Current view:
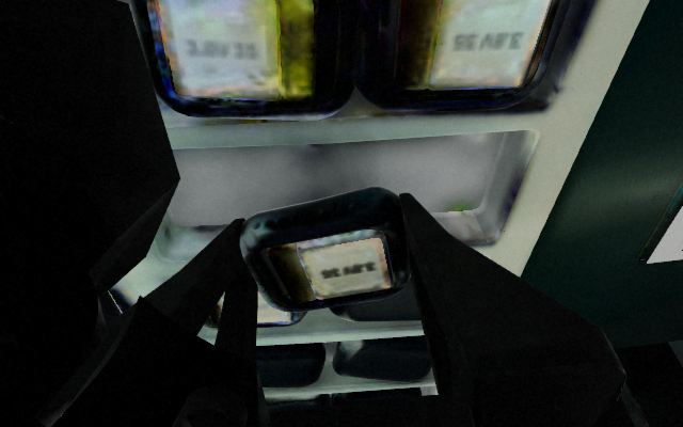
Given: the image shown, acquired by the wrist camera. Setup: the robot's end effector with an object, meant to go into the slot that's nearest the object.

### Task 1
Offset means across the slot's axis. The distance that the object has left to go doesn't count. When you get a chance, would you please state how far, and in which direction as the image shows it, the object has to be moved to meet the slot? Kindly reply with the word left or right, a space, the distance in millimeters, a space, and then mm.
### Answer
right 1.7 mm
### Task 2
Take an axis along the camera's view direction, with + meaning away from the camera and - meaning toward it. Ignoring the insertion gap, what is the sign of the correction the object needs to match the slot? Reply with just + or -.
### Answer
-
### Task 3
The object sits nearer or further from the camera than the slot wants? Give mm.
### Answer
Further, 7.9 mm.
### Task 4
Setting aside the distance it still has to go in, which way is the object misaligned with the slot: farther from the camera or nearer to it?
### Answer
Farther
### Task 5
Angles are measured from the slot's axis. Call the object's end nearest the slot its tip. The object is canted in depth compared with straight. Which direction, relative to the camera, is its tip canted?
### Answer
Away from the camera
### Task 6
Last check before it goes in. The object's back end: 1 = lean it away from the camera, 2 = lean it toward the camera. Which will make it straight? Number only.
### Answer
1
